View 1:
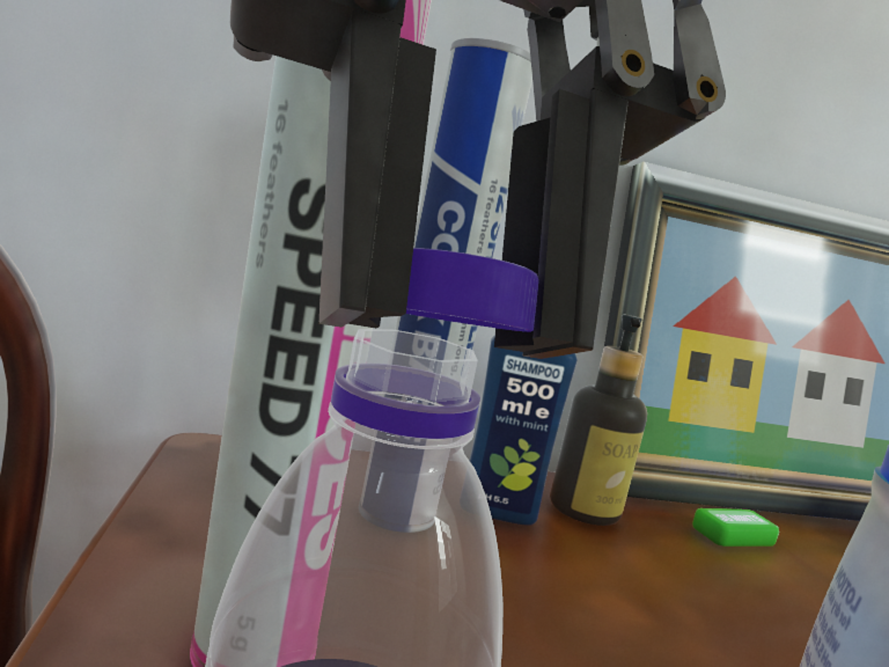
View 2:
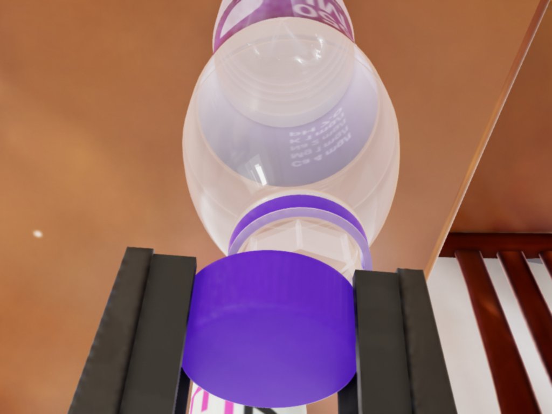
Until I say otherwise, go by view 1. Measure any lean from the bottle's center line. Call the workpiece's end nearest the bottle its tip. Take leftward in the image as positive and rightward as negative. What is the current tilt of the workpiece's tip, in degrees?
-2°

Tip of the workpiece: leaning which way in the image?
Right

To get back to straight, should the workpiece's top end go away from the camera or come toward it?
Toward

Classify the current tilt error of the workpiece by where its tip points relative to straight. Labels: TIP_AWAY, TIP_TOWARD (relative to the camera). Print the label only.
TIP_TOWARD

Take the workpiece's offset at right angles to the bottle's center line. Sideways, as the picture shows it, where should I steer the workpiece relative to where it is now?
Further left

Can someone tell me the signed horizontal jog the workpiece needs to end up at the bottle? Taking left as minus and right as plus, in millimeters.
-6.9 mm

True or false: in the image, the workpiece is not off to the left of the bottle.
True

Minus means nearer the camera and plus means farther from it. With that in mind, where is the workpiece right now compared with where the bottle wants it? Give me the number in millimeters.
-0.6 mm
